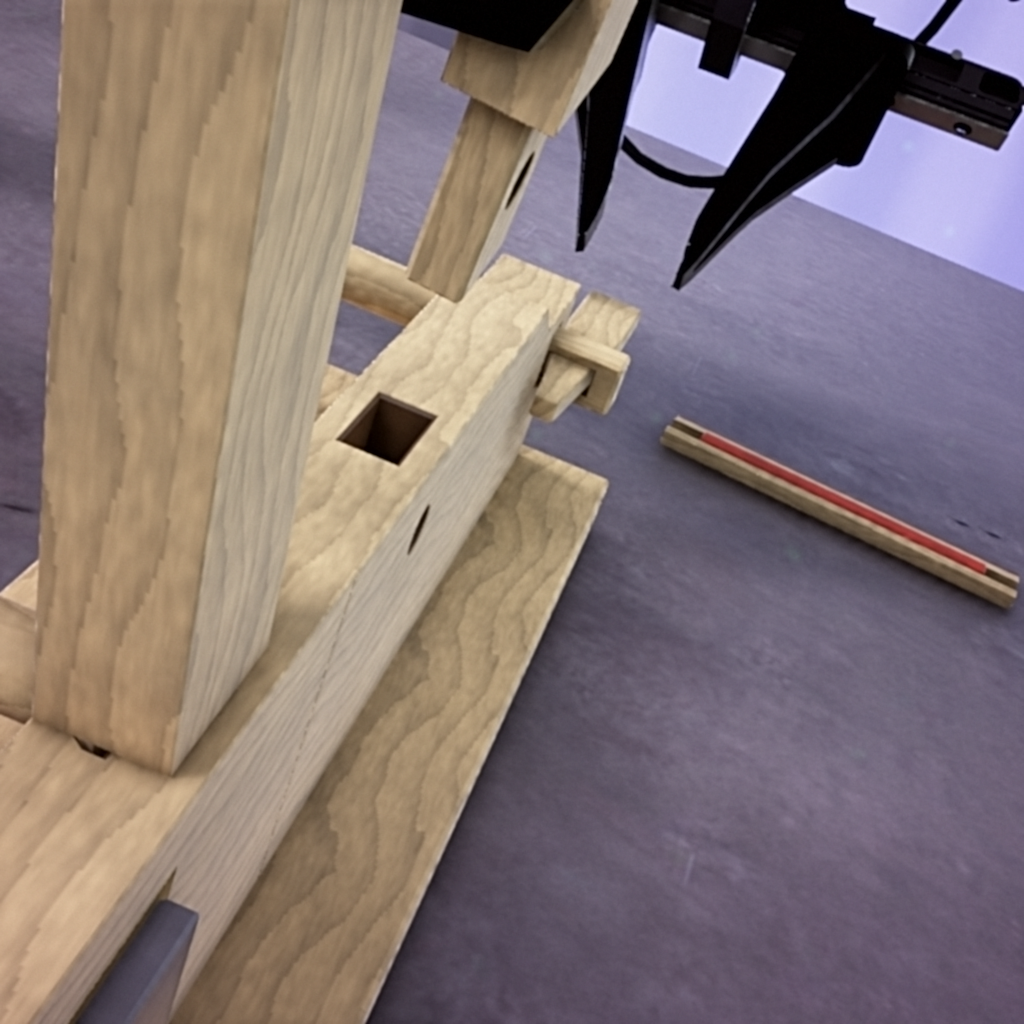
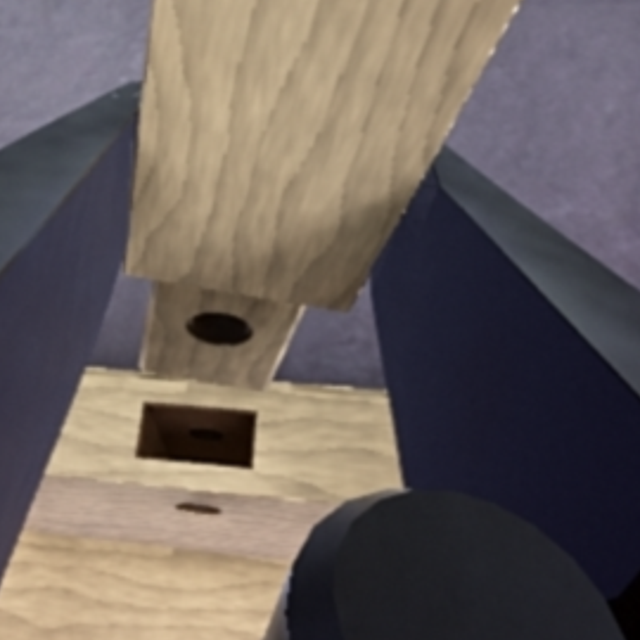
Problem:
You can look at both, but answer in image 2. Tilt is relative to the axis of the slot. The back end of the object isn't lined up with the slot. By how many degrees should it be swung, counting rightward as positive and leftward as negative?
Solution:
-14°
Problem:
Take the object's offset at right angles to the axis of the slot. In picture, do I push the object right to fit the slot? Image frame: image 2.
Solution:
No
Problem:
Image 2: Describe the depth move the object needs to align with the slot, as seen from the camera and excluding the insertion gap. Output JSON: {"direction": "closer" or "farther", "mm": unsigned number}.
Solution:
{"direction": "closer", "mm": 0.8}
